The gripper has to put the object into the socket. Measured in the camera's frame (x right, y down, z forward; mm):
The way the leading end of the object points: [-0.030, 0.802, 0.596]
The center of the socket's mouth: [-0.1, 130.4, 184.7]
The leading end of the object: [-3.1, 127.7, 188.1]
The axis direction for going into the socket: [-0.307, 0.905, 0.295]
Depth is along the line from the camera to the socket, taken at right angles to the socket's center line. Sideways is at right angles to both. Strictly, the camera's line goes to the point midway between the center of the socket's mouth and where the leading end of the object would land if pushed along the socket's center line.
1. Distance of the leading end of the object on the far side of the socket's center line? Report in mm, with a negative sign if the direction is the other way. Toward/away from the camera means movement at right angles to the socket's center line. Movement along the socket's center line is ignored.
3
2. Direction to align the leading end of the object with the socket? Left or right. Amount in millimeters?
Right, 5 mm
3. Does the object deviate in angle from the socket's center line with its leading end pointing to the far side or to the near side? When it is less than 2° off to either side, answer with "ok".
Far side
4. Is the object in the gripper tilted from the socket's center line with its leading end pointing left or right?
Right
